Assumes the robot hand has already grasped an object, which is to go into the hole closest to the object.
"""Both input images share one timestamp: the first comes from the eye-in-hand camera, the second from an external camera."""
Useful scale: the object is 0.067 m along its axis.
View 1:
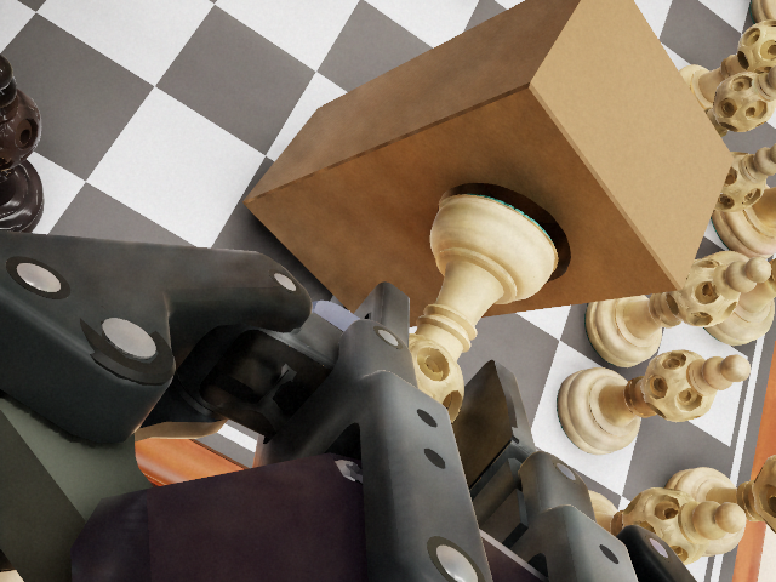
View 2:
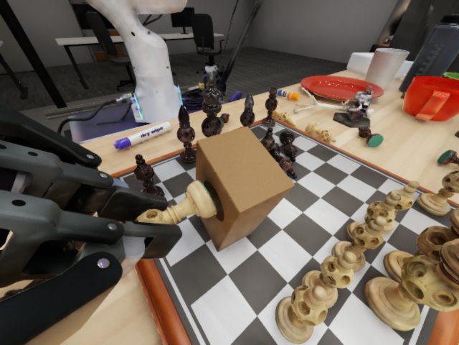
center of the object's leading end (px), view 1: [498, 233]
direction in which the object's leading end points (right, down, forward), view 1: [0.48, -0.80, 0.37]
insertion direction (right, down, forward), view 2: [0.86, -0.33, 0.40]
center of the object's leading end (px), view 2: [207, 196]
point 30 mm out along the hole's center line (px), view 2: [174, 217]
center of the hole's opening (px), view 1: [501, 236]
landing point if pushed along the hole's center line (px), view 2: [211, 194]
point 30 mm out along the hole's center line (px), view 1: [446, 335]
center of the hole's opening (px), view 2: [213, 200]
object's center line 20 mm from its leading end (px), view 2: [182, 210]

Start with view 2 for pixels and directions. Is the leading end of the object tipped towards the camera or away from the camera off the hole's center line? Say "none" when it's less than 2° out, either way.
towards

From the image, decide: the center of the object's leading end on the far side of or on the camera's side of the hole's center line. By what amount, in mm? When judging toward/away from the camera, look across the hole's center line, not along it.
2.3 mm to the camera's side

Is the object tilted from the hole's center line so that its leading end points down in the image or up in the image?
up

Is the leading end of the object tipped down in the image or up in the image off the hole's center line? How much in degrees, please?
7° up
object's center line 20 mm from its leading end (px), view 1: [459, 305]
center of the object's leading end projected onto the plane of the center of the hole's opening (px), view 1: [505, 222]

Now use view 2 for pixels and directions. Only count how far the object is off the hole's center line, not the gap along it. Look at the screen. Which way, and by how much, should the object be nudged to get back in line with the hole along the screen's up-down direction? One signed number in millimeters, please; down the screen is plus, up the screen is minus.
+4.8 mm

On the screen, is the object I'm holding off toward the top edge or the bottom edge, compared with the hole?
top
